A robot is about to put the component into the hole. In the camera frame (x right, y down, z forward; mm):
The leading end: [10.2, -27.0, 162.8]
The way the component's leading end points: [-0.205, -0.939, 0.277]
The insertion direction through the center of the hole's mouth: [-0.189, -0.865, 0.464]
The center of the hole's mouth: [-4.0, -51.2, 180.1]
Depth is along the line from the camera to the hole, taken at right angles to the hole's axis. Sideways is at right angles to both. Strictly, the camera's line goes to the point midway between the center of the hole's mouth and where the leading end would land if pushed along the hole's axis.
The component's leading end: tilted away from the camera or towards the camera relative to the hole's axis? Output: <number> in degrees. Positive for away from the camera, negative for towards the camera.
-12

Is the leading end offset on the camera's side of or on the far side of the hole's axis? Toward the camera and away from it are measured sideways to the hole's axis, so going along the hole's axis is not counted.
camera's side

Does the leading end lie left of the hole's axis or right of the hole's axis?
right
